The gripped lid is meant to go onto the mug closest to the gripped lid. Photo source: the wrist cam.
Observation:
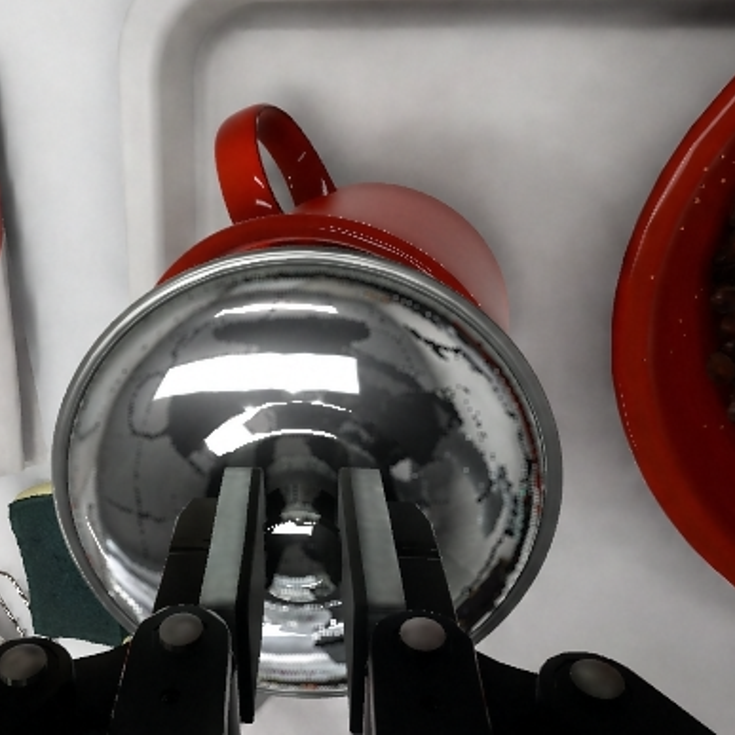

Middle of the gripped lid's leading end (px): [299, 488]
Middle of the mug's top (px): [303, 410]
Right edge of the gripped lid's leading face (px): [556, 498]
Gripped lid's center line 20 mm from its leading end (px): [299, 550]
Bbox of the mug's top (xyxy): [127, 218, 510, 582]
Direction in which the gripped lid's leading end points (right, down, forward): [0.08, -0.33, 0.94]
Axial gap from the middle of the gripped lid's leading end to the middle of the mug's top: 3.4 cm
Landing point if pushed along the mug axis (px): [341, 416]
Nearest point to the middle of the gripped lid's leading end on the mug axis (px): [254, 480]

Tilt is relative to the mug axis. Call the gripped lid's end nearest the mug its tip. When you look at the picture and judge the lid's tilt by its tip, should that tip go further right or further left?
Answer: The tip should go further right.

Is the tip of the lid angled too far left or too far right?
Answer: Too far left
